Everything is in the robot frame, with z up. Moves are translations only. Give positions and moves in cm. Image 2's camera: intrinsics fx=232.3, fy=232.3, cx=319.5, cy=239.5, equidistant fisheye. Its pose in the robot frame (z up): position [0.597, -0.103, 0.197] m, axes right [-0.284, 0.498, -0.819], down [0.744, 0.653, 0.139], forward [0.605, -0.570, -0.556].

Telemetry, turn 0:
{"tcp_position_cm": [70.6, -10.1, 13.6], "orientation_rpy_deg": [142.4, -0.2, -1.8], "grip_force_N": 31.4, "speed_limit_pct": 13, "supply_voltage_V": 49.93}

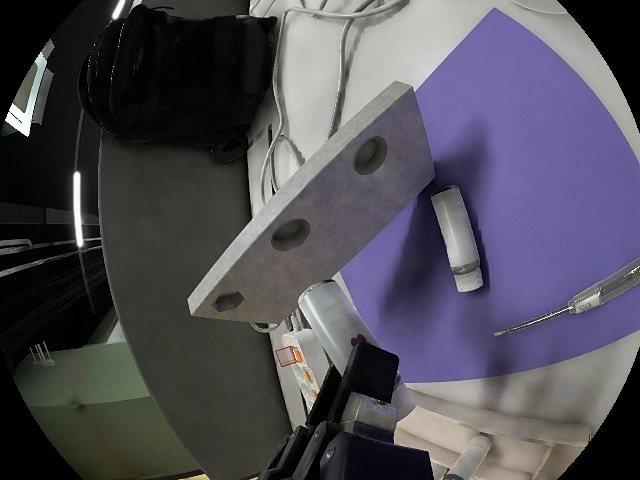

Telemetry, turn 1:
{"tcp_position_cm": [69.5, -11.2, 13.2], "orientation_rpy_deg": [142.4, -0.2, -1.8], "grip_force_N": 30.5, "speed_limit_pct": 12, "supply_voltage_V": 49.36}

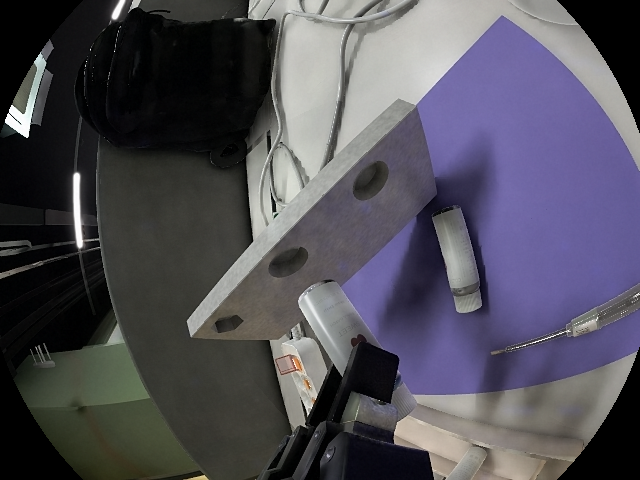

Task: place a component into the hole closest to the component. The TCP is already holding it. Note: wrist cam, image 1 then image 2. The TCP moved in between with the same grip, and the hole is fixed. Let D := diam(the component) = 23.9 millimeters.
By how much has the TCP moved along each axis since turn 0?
[-1.1, -1.1, -0.4]
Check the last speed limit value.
12%
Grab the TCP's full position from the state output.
[69.5, -11.2, 13.2]
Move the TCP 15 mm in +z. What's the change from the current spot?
[0.0, 0.0, 1.5]
